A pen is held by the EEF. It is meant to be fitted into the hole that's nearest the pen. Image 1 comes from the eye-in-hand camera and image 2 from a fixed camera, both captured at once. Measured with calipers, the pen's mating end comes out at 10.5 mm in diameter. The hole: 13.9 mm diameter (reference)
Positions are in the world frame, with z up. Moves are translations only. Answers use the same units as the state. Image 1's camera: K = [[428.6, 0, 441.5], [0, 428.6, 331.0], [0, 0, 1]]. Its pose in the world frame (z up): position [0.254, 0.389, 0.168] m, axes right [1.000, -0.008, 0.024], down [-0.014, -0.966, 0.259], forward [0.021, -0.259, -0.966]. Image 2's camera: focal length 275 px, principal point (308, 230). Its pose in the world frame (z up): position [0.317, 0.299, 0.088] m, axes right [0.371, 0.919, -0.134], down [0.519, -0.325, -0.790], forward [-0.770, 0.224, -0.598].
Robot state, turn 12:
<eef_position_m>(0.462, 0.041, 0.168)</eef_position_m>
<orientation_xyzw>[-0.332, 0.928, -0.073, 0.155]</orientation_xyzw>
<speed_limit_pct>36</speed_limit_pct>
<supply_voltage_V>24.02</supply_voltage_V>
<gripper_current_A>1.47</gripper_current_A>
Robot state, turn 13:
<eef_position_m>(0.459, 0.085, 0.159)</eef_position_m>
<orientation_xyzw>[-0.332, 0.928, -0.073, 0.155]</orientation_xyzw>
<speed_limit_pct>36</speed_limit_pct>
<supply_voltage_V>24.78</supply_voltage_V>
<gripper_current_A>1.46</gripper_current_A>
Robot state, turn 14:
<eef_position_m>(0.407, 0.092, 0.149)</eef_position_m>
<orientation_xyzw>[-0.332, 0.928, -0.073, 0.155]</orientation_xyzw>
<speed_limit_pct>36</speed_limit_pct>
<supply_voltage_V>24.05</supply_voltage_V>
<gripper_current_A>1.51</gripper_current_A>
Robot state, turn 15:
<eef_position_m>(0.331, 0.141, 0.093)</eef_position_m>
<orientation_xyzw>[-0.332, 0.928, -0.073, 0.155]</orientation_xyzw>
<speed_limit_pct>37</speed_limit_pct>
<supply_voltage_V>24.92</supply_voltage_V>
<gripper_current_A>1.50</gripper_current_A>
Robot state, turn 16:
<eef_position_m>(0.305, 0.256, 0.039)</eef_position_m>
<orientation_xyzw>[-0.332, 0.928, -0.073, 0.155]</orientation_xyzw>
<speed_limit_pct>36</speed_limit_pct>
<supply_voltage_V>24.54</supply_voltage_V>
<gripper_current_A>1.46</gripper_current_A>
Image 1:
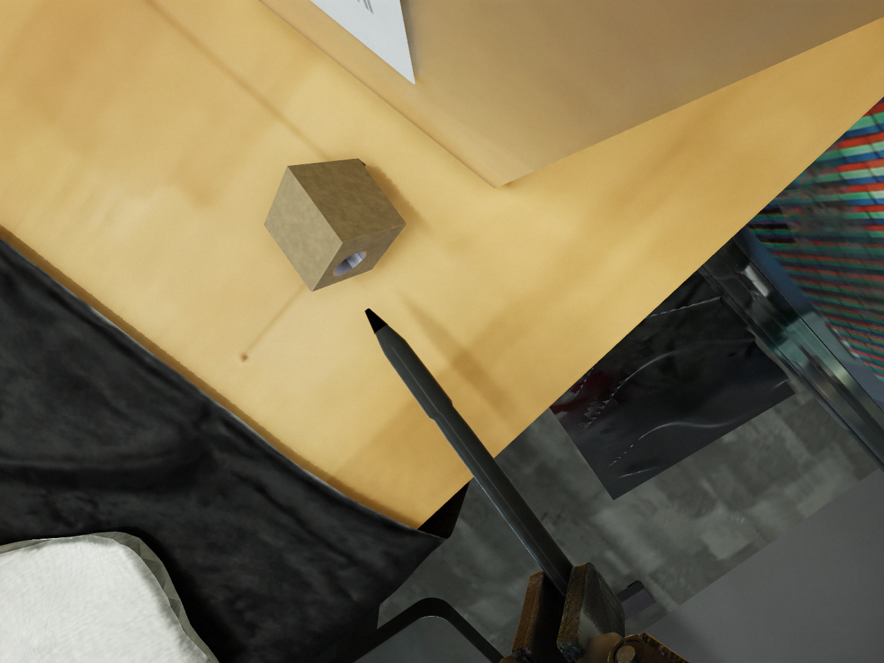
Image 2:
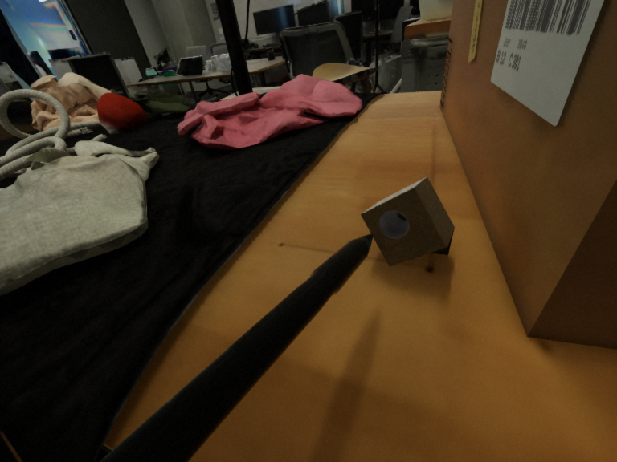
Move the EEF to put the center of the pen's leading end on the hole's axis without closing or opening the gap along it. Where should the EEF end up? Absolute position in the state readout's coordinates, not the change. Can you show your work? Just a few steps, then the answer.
Now at (0.305, 0.256, 0.039)
Move by (0.004, 0.004, 0.001)
x: 0.305 + 0.004 = 0.309
y: 0.256 + 0.004 = 0.260
z: 0.039 + 0.001 = 0.040
=> (0.309, 0.260, 0.040)
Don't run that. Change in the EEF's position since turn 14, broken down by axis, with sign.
(-0.102, 0.164, -0.110)
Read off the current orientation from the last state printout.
[-0.332, 0.928, -0.073, 0.155]
